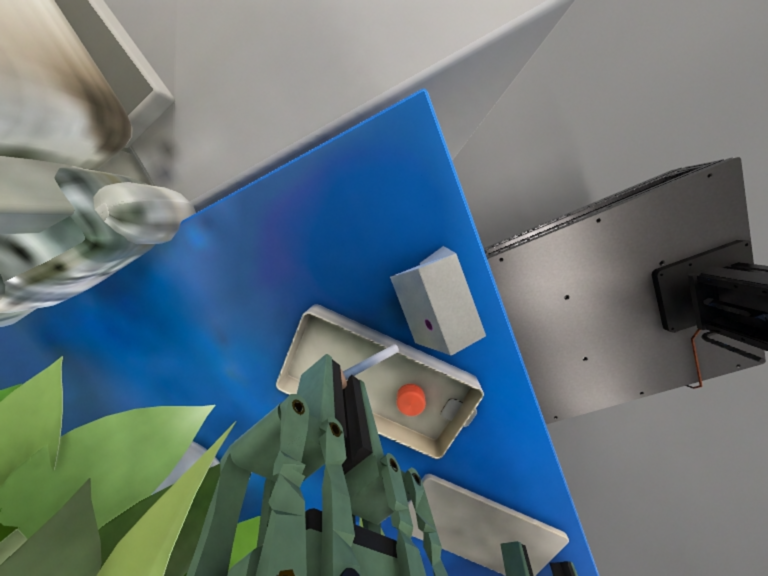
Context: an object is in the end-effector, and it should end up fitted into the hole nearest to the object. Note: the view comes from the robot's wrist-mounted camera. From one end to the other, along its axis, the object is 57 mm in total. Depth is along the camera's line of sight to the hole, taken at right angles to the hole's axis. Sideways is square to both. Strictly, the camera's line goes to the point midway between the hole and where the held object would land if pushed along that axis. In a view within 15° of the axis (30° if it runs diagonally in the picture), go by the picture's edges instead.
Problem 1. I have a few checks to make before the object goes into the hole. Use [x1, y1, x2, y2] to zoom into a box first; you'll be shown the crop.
[350, 290, 450, 390]
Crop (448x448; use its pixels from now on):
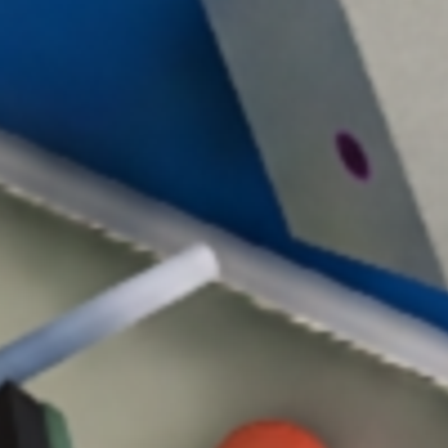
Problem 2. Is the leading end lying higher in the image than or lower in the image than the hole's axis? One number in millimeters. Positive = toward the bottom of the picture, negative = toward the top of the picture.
4.3
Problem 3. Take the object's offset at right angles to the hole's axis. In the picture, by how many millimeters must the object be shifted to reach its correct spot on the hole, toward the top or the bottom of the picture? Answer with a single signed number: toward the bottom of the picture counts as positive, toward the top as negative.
-4.3 mm
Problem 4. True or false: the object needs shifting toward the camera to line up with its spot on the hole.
True
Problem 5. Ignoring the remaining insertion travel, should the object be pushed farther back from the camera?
No.
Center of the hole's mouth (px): (352, 156)
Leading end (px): (212, 258)
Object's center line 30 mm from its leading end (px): (40, 346)
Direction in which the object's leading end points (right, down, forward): [0.88, -0.37, 0.31]
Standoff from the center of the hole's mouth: 23.1 mm
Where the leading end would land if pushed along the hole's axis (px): (332, 197)
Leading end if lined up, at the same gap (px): (223, 219)
